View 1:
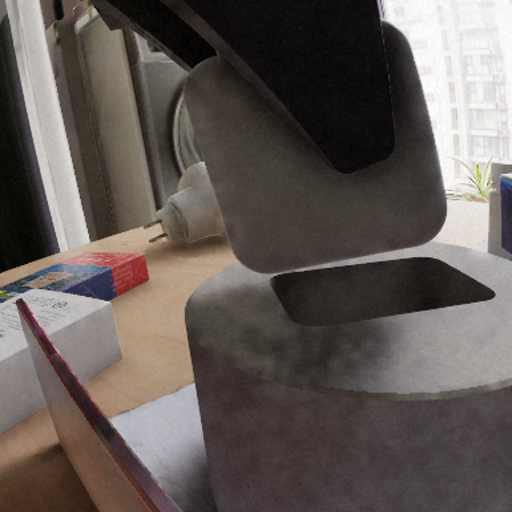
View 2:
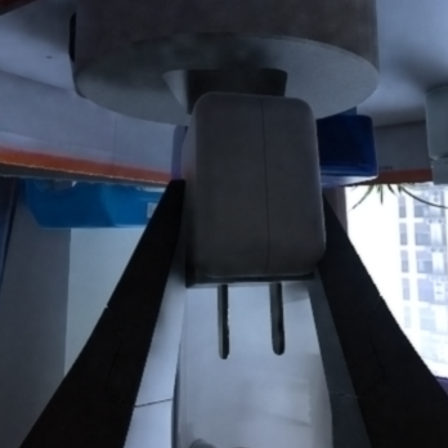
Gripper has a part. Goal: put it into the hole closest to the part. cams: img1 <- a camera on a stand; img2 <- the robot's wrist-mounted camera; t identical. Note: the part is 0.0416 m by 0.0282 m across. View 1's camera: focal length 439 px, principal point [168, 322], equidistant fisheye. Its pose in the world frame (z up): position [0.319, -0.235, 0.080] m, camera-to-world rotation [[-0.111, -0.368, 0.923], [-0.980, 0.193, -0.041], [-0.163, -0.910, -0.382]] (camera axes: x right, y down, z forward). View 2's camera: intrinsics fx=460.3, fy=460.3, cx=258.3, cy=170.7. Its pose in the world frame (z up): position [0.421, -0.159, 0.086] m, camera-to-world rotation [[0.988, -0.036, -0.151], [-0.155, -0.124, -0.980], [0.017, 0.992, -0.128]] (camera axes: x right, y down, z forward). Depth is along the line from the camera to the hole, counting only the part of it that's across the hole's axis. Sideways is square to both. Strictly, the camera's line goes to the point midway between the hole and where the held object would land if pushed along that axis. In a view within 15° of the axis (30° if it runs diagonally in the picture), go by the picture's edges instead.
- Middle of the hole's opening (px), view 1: [379, 284]
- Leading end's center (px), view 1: [342, 245]
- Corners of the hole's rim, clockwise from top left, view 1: [265, 276], [431, 255], [505, 297], [296, 330]
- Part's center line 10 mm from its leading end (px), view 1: [331, 198]
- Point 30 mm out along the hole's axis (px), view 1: [372, 137]
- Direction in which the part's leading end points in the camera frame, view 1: [0.31, 0.89, 0.34]
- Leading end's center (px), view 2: [240, 119]
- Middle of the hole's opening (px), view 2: [230, 96]
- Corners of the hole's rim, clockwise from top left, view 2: [158, 70], [288, 67], [281, 114], [188, 116]
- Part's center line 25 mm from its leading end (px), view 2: [243, 211]
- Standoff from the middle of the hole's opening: 8.4 mm
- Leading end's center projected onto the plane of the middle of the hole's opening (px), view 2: [240, 88]
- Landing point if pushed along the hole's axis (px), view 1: [343, 284]

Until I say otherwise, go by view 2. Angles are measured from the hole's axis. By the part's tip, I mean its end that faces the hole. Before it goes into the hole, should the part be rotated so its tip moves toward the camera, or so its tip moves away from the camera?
It should be rotated so its tip moves toward the camera.

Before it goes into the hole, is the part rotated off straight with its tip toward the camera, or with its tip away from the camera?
It's rotated with its tip away from the camera.

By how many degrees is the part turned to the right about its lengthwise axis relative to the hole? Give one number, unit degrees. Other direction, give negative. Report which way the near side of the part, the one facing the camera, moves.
15

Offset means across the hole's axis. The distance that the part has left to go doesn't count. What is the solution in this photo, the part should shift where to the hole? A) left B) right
A

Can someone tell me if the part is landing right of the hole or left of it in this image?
It's landing right of it.

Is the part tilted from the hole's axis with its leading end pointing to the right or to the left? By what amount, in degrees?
Left, 1°

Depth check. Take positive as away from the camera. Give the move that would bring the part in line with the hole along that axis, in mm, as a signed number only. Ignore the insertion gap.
+7.2

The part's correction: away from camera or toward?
Away from the camera.

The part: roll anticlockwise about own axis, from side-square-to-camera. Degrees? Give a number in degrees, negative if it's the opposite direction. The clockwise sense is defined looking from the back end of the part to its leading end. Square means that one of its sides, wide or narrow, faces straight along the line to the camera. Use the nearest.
-13

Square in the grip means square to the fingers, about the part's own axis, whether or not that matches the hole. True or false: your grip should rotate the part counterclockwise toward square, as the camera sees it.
True

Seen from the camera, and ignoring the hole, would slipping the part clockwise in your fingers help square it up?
No
